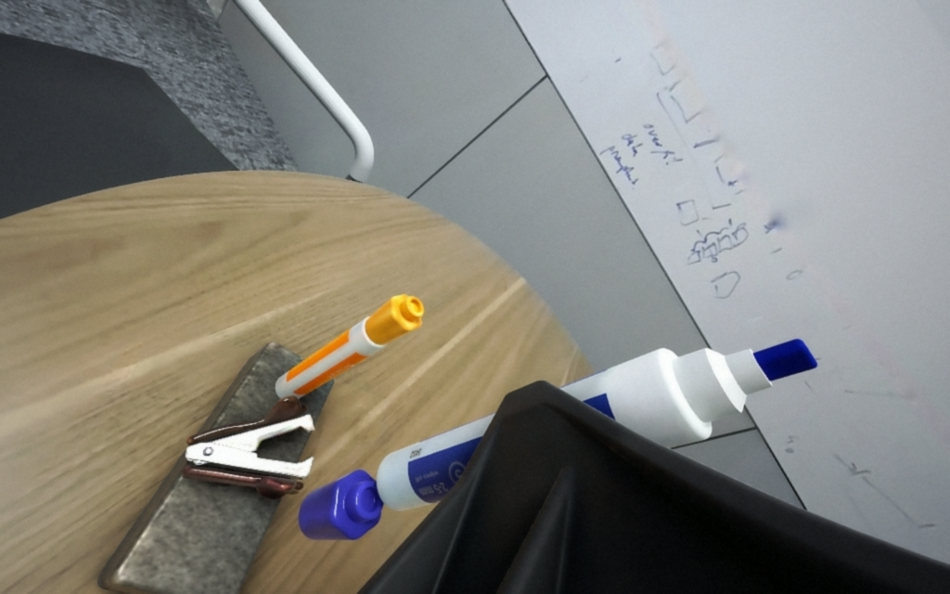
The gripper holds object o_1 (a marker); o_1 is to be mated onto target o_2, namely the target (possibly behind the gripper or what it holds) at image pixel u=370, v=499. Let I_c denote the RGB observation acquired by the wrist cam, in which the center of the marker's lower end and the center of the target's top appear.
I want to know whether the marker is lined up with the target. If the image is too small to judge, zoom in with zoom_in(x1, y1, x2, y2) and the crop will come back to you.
zoom_in(310, 370, 500, 560)
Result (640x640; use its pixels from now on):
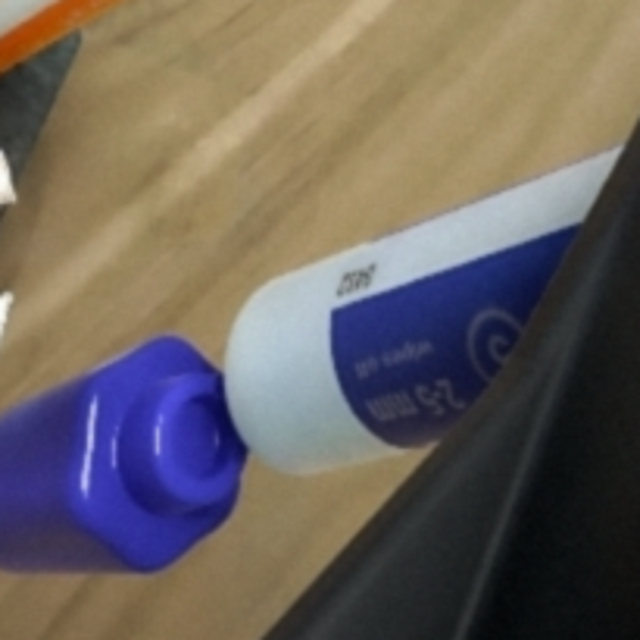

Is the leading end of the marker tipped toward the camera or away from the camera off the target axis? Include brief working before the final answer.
If it were straight, the marker would be seen about 40° from end-on
It's seen about 36° from end-on
Its back end leans 40 - 36 = 4° toward the camera, so its leading end points away from the camera
Answer: Away

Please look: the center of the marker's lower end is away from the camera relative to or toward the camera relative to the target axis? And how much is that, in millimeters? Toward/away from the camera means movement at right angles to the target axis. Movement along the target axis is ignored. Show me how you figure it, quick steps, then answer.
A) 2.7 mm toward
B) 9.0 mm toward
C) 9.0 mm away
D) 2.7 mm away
Leading end at [301, 371], target at [205, 435]
Gap along the axis ≈ 3.6 mm
Pushed straight on, it lands at [277, 378]
Its miss has a component of 80.2 px away from the camera
Scale that way ≈ 8.92 px/mm
Offset = 80.2 / 8.92 = 9.0 mm
Answer: C

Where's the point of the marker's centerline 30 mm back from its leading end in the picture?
[515, 303]

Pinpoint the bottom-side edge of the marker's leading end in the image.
[318, 472]

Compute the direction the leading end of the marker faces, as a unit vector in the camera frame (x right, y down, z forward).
[-0.71, 0.45, 0.54]

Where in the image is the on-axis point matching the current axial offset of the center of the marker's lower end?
[230, 428]

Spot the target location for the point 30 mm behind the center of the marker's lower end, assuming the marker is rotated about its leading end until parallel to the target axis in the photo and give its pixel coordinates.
[530, 300]

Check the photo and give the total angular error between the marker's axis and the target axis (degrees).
4°
